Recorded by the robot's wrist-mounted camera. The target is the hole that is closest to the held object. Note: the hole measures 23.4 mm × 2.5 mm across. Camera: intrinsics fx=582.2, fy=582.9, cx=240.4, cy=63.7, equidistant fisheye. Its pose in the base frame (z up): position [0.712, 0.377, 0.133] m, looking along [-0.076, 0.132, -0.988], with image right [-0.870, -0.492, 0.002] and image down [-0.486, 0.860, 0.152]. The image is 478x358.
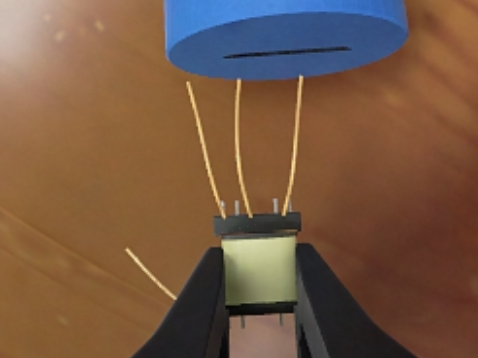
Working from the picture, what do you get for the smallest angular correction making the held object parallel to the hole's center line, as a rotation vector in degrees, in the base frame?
[1, 0, 1]
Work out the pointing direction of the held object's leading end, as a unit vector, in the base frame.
[0.50, -0.78, -0.38]
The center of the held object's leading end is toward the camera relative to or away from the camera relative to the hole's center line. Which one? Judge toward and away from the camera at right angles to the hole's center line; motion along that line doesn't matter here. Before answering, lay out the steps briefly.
Leading end at (244, 78), hole at (288, 52)
Gap along the axis ≈ 7.1 mm
Pushed straight in, it lands at (242, 43)
Its miss has a component of 12.8 px toward the camera
Scale that way ≈ 1.34 px/mm
Offset = 12.8 / 1.34 = 9.6 mm
=> toward
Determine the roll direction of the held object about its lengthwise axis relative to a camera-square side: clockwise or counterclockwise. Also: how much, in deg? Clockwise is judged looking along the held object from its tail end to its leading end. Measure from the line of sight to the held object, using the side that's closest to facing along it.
clockwise, 1°
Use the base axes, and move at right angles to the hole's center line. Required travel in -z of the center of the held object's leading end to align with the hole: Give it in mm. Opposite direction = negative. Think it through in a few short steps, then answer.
Move right ≈ 9.1 mm, along [-0.83, -0.56, 0.03]
Move away from the camera ≈ 9.5 mm, along [-0.25, 0.31, -0.92]
z: 9.1 × 0.03 + 9.5 × -0.92 = -8.5 mm
=> 8.5
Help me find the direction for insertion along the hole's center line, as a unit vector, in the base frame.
[0.51, -0.77, -0.39]
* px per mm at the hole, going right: 4.7
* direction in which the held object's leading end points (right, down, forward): [-0.05, -0.97, 0.24]
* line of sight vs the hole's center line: 75°
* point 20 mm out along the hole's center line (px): (295, 146)
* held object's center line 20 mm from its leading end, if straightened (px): (251, 182)
